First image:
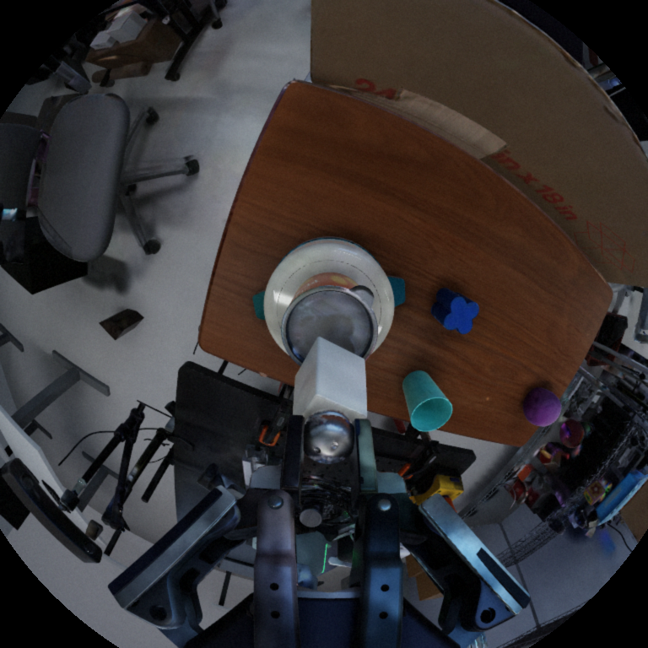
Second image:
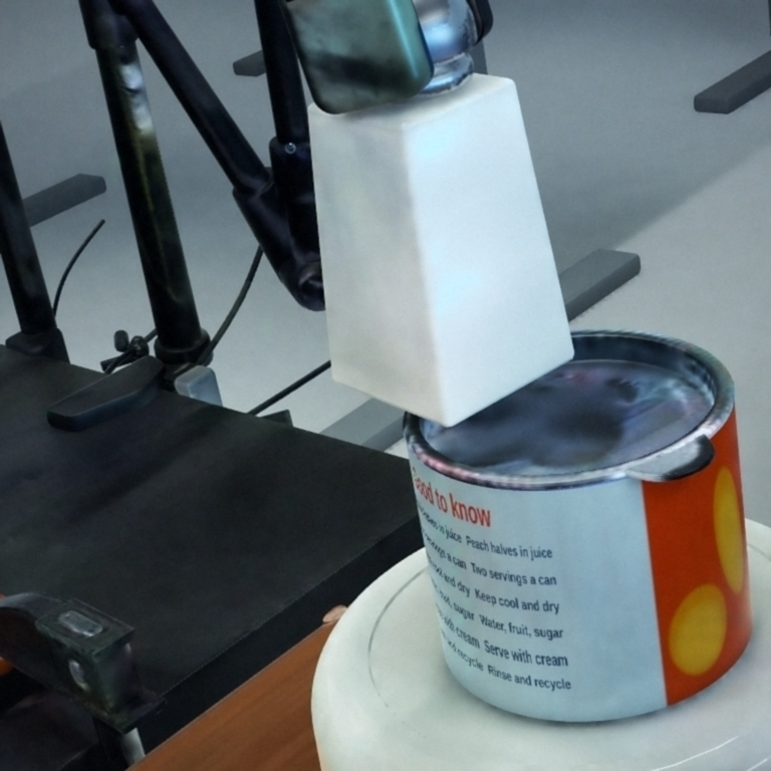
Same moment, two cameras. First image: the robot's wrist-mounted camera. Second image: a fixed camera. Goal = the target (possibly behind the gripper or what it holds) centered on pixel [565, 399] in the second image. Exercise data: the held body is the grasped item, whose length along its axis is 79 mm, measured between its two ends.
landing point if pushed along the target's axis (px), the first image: x=329, y=363

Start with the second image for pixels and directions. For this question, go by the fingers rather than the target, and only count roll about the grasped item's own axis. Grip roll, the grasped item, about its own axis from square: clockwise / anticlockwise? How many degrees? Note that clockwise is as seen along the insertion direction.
24° clockwise
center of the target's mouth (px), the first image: x=329, y=333
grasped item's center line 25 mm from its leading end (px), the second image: x=437, y=255

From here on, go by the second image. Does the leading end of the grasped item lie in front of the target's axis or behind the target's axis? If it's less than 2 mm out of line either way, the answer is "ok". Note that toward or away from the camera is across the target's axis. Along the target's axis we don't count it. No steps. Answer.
behind

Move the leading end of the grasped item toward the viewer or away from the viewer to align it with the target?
toward

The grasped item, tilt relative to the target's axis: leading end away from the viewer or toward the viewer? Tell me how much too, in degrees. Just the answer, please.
1° away
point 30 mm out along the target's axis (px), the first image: x=328, y=354
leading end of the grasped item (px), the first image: x=329, y=367

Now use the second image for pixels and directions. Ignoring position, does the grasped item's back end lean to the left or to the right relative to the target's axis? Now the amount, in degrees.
1° right
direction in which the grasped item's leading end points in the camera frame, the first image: [0.02, -0.32, 0.95]
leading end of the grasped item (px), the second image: x=453, y=371
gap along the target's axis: 5.9 mm
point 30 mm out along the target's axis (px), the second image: x=546, y=257
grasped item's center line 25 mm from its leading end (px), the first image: x=329, y=388

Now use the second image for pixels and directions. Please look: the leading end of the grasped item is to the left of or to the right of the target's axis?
left
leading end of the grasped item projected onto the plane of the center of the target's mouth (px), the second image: x=457, y=397
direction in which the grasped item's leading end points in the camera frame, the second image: [0.14, 0.88, 0.44]
